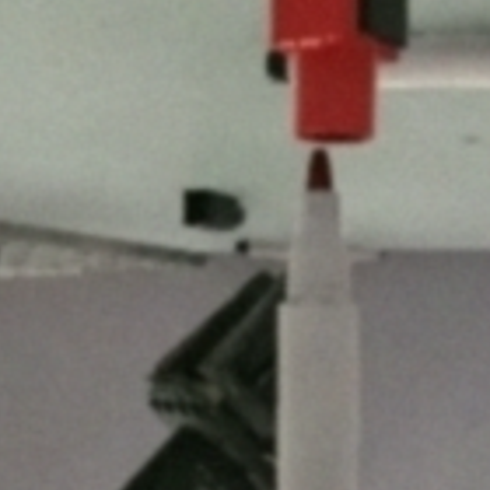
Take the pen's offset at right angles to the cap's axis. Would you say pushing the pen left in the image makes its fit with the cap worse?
Yes
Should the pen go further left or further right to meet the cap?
right
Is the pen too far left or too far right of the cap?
left
